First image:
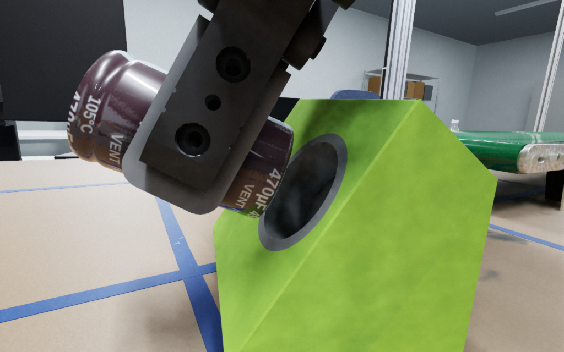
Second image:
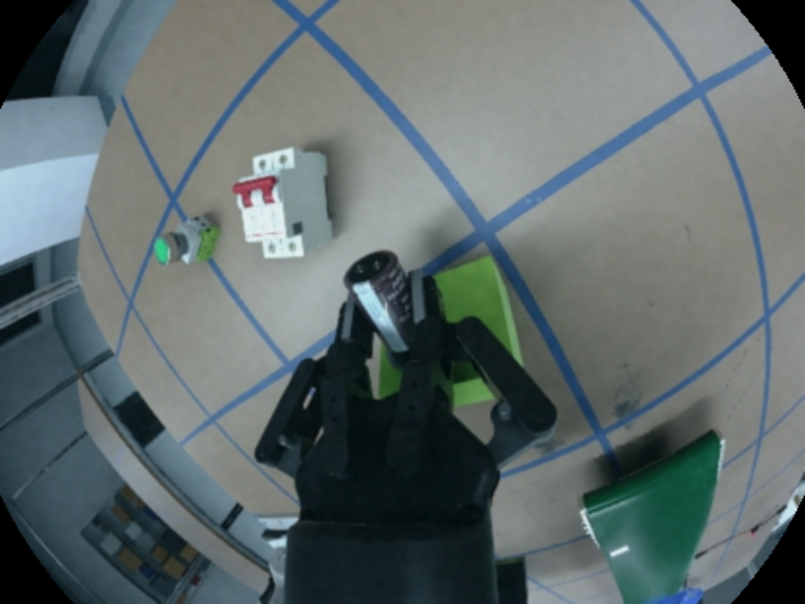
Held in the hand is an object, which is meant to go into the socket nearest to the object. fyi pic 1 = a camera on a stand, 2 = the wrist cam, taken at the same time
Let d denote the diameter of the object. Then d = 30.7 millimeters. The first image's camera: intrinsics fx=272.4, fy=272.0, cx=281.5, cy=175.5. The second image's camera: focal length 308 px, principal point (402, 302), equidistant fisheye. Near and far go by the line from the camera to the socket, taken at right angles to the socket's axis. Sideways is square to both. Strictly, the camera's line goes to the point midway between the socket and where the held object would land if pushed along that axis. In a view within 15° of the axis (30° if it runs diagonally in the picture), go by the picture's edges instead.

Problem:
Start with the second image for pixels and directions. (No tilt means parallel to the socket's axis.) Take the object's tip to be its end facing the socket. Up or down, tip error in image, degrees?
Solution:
Down 13°

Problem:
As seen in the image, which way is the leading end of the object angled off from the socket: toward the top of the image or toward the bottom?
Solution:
bottom

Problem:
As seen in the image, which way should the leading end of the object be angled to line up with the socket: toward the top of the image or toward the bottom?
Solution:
top
